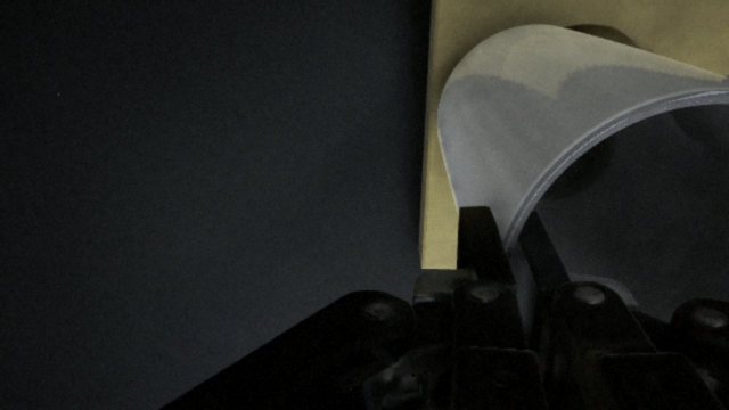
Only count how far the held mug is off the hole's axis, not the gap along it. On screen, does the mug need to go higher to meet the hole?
No
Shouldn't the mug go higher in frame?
No
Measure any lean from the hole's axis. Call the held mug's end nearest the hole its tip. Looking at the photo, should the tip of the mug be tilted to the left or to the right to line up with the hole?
To the right.
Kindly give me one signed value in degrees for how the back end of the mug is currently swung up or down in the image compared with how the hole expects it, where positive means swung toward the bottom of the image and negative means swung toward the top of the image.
+2.9°
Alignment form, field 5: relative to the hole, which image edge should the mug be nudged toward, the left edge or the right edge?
Right edge
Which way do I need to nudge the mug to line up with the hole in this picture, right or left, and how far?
Right, 21 mm
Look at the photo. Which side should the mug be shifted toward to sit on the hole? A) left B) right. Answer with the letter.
B
